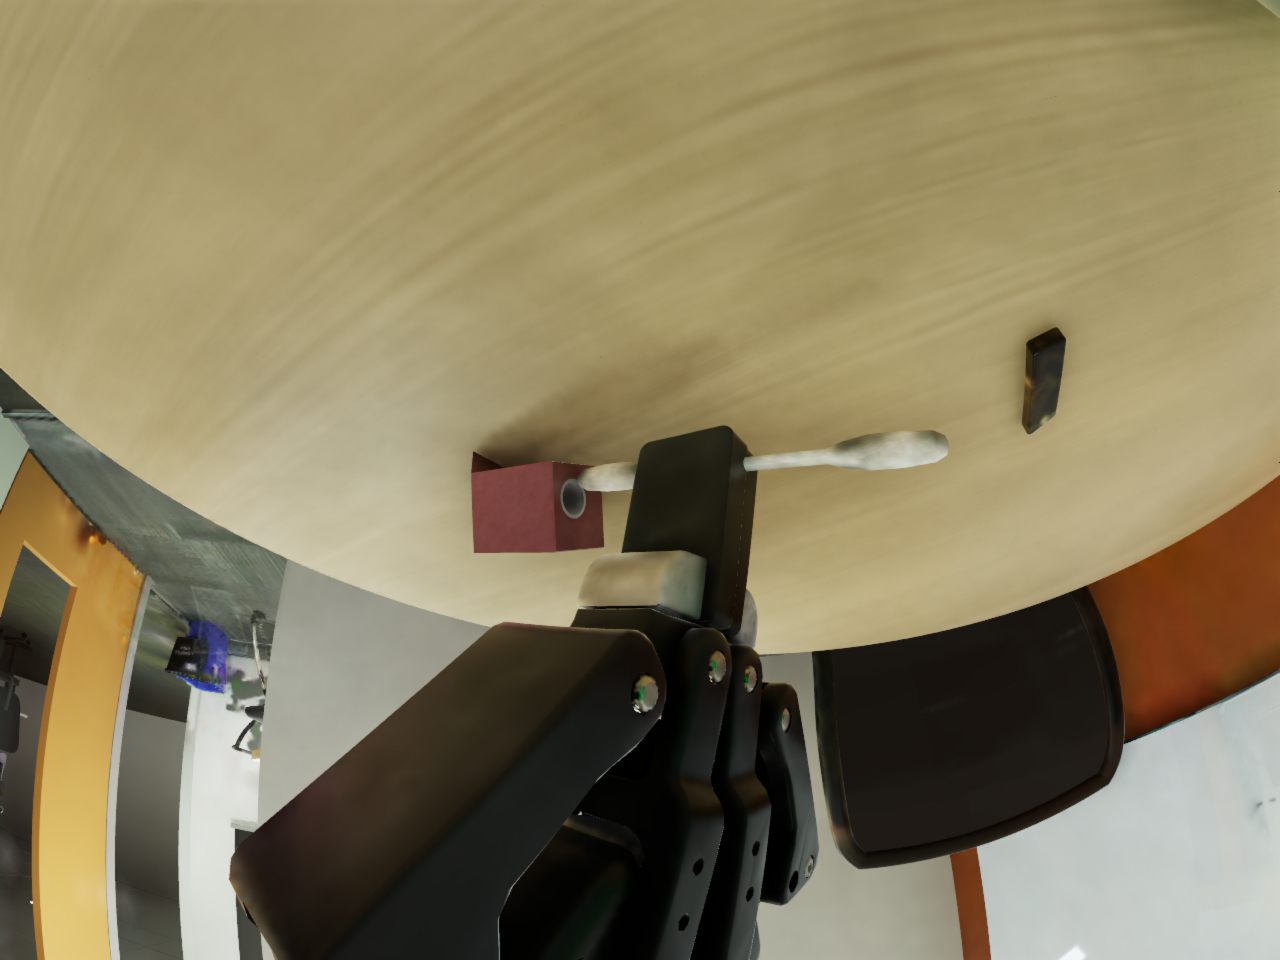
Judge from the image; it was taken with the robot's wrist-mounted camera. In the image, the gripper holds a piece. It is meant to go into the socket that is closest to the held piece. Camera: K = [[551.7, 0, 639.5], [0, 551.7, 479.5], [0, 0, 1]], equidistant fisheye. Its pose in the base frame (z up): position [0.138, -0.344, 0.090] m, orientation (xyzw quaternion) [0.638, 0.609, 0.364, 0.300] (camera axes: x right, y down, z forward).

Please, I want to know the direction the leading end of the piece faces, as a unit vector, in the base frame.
[0.56, -0.75, -0.36]
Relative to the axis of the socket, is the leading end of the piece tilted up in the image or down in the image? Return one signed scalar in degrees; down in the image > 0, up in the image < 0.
-1
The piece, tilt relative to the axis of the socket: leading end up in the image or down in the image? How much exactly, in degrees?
up, 1°
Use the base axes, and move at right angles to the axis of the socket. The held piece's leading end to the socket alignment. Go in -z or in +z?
+z
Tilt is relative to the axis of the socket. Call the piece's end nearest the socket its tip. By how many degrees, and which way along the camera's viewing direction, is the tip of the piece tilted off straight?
6° away from the camera
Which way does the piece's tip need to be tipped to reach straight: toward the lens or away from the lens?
Toward the lens, by 6°.
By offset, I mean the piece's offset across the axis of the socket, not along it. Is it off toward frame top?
Yes
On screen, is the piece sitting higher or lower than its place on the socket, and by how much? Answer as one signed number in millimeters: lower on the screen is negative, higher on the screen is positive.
+4.1 mm
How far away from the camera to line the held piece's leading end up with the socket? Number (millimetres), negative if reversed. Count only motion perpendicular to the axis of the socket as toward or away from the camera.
-2.5
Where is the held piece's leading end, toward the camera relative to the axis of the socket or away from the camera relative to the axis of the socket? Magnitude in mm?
away, 2.5 mm
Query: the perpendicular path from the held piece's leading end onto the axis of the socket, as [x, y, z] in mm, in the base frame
[0.6, -1.3, 4.5]
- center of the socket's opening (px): (573, 498)
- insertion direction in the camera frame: [-0.84, 0.09, 0.54]
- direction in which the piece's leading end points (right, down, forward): [-0.78, 0.07, 0.62]
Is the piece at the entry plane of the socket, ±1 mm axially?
yes
